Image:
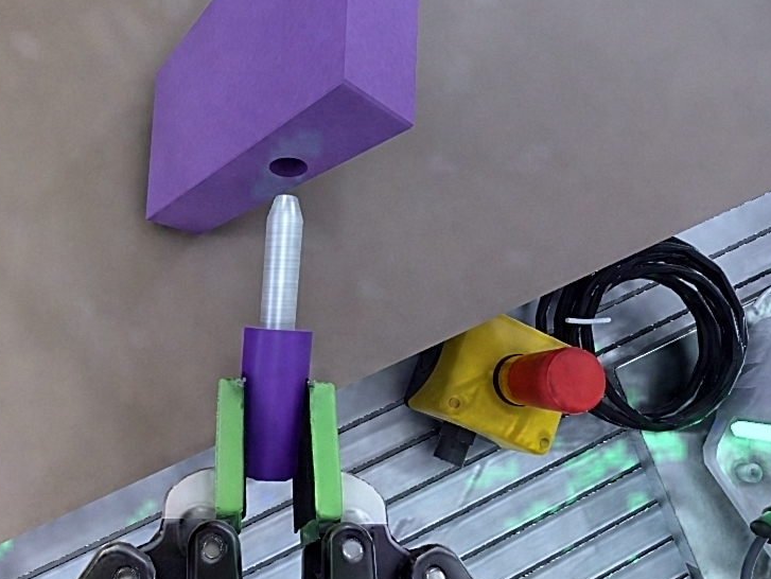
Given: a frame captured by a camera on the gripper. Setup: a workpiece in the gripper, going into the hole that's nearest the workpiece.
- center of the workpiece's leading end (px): (286, 197)
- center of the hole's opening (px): (288, 167)
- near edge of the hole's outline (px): (288, 157)
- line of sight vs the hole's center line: 63°
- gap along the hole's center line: 10 mm
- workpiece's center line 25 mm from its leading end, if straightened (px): (281, 286)
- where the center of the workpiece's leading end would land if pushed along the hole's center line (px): (288, 163)
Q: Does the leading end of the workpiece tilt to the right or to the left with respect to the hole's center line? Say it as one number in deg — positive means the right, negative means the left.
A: 1
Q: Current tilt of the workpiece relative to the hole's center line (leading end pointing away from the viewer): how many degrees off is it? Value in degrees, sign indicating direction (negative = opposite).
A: -10
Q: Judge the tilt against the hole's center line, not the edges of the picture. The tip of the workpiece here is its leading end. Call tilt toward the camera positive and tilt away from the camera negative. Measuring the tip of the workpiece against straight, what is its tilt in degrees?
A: +10°
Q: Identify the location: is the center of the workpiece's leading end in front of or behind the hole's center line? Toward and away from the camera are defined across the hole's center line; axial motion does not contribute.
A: in front
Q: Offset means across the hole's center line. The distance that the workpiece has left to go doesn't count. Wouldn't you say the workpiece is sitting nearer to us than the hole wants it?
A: Yes
